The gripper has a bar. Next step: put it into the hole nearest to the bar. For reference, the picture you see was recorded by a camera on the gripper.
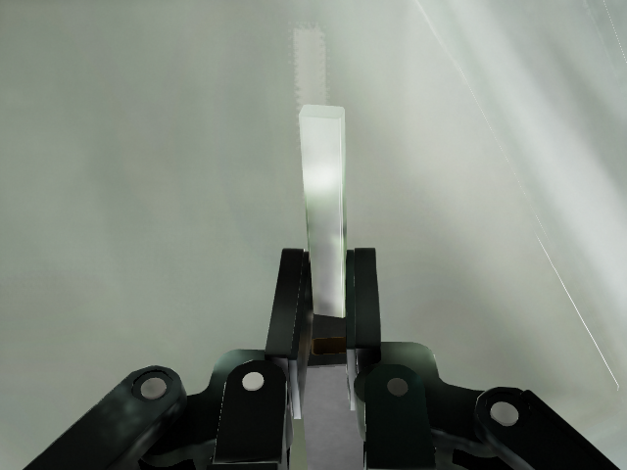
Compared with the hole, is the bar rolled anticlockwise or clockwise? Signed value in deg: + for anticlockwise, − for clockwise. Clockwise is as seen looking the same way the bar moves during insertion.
-15

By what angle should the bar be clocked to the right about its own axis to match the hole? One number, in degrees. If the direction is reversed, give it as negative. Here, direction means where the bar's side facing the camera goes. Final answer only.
15

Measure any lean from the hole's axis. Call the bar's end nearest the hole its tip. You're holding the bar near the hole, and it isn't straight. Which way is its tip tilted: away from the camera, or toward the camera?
away

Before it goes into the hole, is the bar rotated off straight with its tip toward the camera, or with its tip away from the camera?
It's rotated with its tip away from the camera.

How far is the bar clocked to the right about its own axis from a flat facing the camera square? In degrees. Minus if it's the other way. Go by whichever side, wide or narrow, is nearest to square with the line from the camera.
-13

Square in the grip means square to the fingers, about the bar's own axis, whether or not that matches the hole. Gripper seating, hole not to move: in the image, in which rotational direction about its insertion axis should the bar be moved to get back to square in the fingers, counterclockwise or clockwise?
Counterclockwise

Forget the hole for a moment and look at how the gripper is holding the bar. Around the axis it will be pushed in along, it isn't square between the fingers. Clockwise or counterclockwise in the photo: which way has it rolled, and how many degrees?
clockwise, 11 degrees

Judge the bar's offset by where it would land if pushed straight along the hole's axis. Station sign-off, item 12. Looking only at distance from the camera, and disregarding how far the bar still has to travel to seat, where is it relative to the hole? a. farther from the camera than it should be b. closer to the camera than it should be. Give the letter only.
a

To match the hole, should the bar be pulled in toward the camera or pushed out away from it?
Pulled in

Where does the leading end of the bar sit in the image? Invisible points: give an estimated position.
[330, 310]

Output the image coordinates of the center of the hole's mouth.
[332, 345]

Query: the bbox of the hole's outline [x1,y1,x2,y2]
[312, 336, 353, 354]

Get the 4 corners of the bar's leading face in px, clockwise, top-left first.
[315, 301], [348, 305], [345, 319], [311, 314]

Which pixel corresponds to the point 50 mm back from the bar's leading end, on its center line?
[323, 152]

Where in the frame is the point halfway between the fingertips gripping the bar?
[328, 272]

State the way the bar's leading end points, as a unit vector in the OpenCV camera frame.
[0.05, 0.77, 0.63]

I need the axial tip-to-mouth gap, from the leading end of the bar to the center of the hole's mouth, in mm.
10 mm

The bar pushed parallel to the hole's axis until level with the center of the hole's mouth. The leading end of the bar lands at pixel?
[331, 340]
